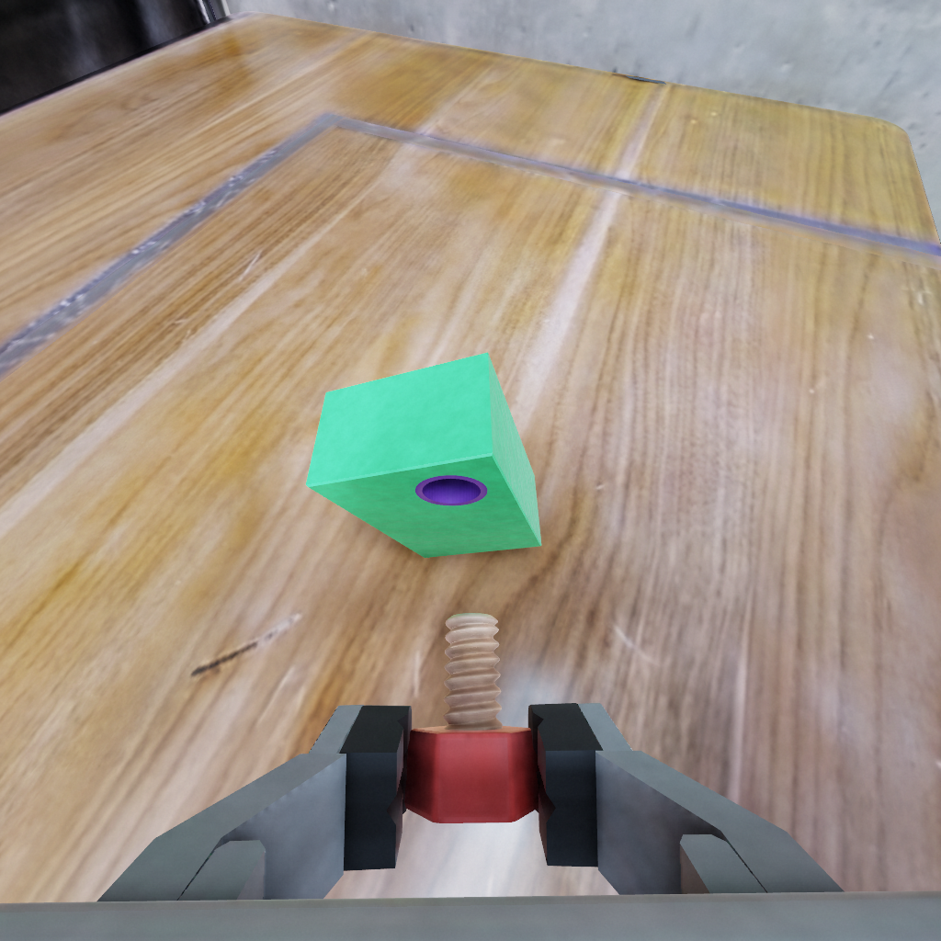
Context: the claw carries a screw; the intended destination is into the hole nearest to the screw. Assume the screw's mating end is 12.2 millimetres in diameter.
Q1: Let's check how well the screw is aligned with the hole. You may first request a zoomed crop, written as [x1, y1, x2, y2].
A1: [310, 370, 760, 820]
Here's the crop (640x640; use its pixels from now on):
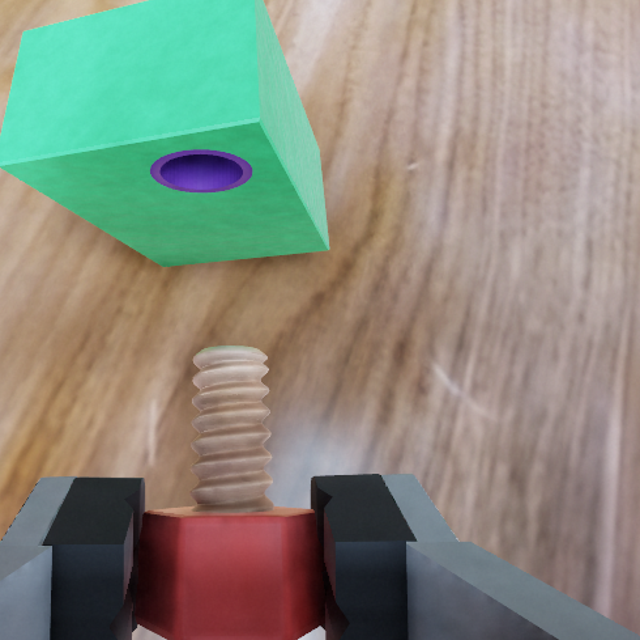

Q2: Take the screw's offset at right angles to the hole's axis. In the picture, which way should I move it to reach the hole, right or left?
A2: left

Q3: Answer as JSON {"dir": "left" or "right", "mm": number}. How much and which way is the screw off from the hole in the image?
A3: {"dir": "right", "mm": 5}

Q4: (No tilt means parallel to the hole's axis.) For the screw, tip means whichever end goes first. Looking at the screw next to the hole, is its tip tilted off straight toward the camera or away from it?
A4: Its tip is tilted off away from the camera.

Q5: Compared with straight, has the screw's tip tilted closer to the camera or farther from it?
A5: Farther from the camera.

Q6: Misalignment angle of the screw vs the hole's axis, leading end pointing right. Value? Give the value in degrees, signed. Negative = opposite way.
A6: 0

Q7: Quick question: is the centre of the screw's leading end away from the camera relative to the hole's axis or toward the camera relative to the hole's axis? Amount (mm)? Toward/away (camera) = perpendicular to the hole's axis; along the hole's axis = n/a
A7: Away, 8 mm

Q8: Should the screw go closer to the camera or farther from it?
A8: Closer
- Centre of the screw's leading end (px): (230, 351)
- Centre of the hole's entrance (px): (201, 173)
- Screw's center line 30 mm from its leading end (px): (231, 587)
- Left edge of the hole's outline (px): (160, 173)
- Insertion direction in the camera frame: [-0.01, -0.88, 0.47]
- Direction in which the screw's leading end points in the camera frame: [0.00, -0.85, 0.53]
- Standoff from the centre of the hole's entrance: 29 mm
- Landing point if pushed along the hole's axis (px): (228, 190)
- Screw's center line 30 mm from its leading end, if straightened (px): (233, 584)
